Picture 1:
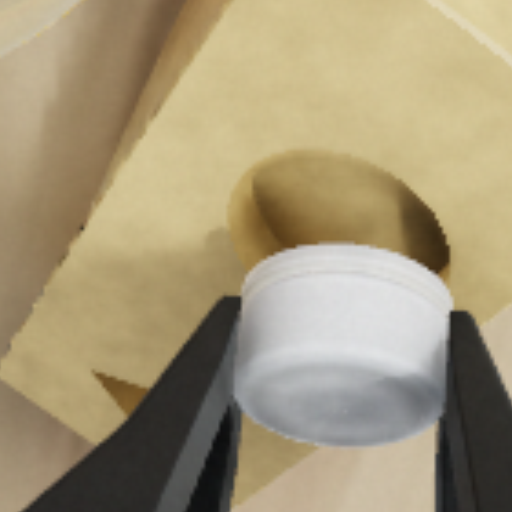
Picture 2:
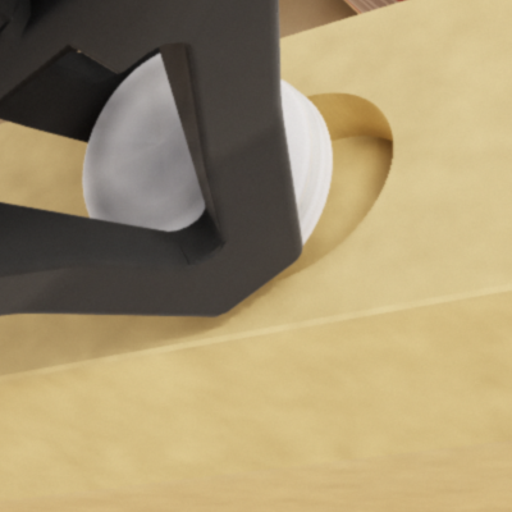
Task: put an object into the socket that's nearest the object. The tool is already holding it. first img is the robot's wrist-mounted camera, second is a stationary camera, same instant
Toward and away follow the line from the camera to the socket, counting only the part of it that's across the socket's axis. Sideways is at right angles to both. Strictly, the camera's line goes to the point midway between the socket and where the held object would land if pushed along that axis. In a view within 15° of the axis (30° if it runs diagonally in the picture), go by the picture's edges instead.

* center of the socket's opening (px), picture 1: [336, 246]
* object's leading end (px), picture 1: [346, 305]
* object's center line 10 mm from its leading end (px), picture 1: [341, 367]
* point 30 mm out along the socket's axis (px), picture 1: [260, 399]
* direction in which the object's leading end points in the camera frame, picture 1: [0.06, -0.75, 0.66]
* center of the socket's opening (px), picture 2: [282, 186]
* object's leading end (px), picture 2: [239, 187]
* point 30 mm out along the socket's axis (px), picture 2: [161, 39]
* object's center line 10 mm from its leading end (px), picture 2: [191, 161]
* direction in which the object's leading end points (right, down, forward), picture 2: [0.61, 0.34, 0.71]
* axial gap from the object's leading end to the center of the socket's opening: 7.1 mm
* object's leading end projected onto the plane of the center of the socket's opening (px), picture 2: [266, 219]
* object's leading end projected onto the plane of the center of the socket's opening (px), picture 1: [361, 272]

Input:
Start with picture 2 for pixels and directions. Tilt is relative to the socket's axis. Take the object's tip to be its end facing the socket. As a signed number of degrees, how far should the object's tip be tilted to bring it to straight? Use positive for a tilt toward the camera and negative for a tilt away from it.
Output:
+12°

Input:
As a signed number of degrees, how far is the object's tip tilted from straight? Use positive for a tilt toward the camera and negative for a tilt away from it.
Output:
-12°

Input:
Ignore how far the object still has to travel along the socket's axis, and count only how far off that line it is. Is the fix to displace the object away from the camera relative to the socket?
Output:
Yes

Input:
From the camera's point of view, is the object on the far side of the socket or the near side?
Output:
The near side

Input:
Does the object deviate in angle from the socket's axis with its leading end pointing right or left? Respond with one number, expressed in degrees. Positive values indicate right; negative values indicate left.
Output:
14
